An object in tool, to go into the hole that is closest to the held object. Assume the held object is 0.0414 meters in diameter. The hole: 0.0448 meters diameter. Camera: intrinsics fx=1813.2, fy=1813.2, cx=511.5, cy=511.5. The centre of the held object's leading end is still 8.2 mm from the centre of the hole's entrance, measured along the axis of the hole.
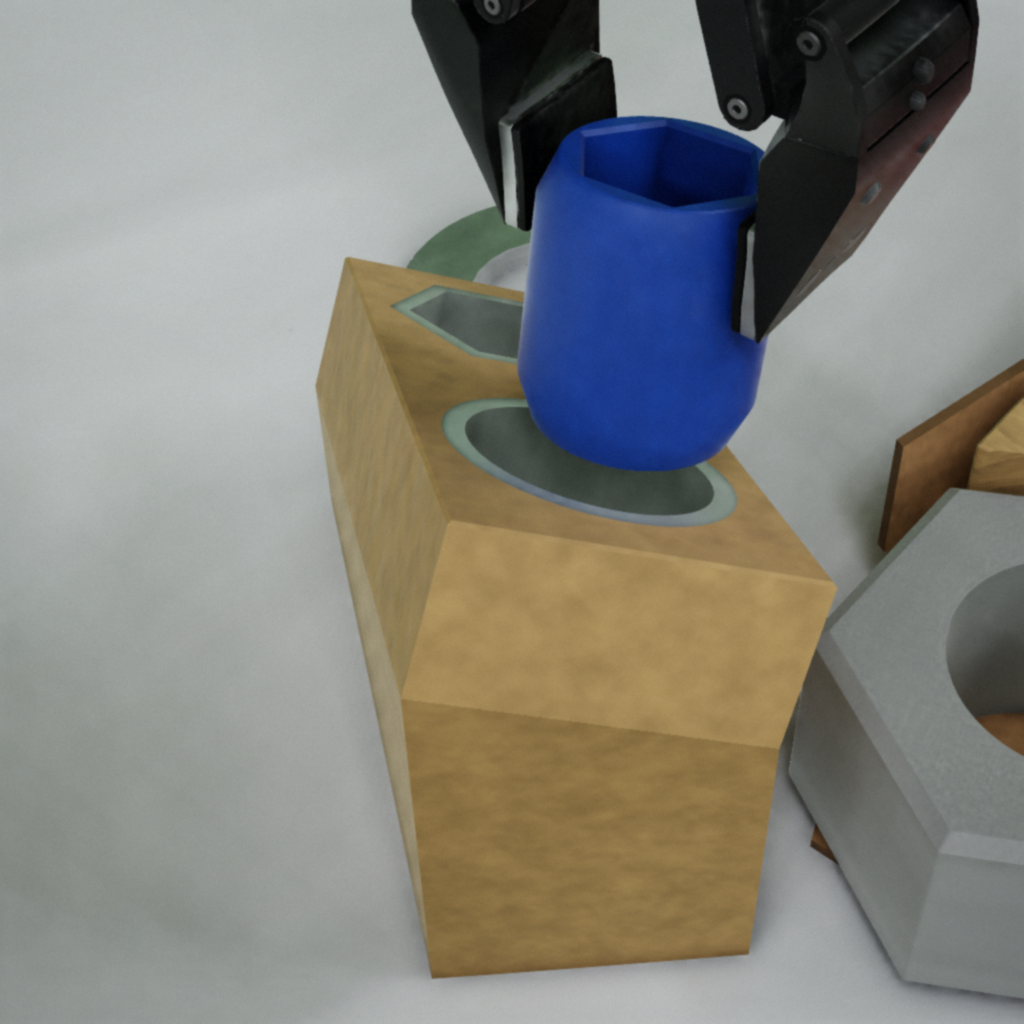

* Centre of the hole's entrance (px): (590, 458)
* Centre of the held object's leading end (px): (630, 414)
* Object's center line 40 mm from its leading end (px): (662, 206)
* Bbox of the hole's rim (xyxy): [465, 407, 713, 515]
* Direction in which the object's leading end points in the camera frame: [-0.09, 0.81, 0.58]
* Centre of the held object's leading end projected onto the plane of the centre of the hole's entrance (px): (618, 456)
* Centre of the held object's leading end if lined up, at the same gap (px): (602, 415)
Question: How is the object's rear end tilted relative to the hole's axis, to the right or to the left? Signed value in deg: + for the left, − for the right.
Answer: 7
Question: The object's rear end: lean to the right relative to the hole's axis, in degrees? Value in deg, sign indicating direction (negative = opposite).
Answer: -7
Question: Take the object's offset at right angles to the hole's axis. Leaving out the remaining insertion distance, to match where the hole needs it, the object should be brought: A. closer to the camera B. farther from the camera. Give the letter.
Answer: A
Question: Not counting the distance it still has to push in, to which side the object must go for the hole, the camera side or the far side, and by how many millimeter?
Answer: To the camera side, 5.1 mm.
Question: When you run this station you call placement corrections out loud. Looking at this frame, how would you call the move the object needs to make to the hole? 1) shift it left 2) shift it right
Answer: 1
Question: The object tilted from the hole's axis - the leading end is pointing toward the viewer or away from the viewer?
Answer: Away
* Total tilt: 16 deg
